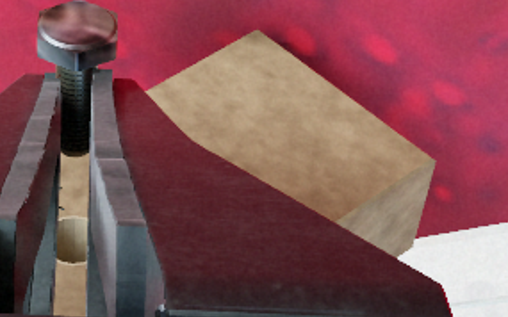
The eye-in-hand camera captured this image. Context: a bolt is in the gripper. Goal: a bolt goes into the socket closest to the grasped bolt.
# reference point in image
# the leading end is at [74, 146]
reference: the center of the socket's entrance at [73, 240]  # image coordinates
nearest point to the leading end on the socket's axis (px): [73, 132]
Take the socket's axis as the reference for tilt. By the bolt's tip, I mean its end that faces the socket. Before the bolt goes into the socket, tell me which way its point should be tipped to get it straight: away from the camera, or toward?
Away
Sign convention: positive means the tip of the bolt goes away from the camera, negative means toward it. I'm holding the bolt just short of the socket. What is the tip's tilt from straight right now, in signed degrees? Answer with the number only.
-4.4
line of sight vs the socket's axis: 39.8°
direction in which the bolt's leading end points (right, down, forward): [0.02, 0.78, 0.63]
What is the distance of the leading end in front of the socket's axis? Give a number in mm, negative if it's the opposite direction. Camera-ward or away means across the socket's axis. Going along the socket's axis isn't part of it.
+2.5
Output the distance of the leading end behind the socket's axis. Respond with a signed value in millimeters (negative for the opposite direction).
-2.5
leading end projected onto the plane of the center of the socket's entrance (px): [74, 254]
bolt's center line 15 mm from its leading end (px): [76, 57]
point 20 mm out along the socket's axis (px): [73, 144]
